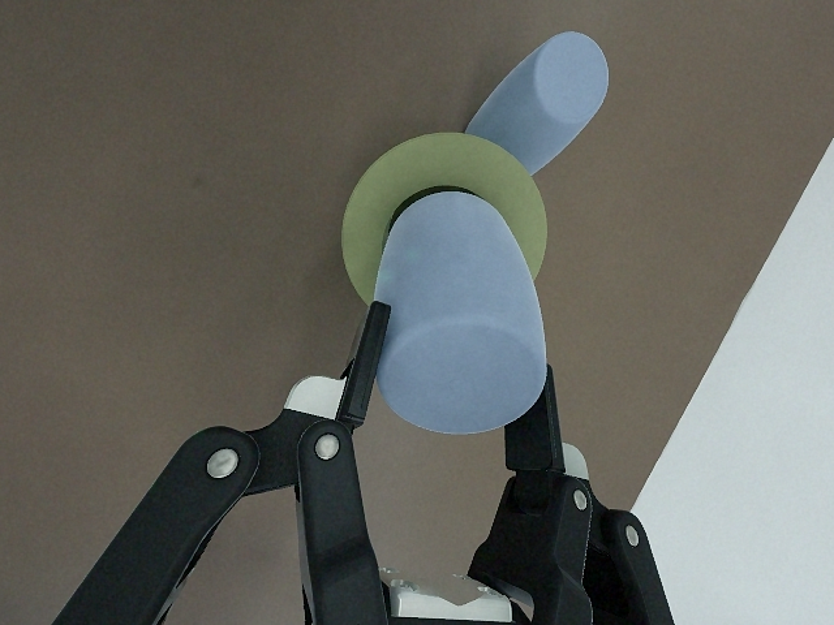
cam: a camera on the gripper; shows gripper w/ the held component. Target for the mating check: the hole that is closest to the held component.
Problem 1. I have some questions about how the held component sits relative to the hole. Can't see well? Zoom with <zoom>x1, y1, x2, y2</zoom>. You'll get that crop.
<zoom>260, 120, 600, 460</zoom>
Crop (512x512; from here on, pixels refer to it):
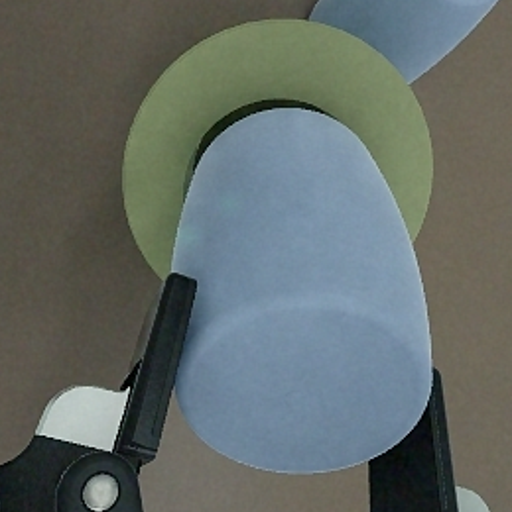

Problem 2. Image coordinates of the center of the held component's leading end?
(283, 208)

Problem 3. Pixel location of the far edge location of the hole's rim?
(293, 279)

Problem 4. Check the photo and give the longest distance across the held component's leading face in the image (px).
191 px

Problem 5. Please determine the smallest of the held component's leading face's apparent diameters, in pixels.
177 px

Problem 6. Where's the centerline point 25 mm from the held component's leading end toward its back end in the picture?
(285, 234)

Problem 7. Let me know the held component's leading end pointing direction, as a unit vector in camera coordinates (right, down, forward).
[0.06, -0.55, 0.84]

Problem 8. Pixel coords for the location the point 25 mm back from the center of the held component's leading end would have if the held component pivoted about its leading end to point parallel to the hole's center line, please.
(288, 228)

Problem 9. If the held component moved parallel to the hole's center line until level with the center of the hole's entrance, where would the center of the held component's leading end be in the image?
(281, 203)

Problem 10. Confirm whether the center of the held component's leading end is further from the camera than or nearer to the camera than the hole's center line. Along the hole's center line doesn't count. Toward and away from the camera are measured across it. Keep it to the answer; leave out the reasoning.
Further

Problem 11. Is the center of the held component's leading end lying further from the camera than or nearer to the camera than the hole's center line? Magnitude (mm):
Further, 2.4 mm

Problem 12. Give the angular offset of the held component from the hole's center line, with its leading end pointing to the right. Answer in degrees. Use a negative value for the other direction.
3.3

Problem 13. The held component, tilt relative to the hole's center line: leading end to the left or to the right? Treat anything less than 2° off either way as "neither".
Right

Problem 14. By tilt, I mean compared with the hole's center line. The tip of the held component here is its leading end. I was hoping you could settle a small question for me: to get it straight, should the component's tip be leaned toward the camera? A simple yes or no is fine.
No

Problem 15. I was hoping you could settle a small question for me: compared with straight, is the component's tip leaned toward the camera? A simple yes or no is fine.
Yes
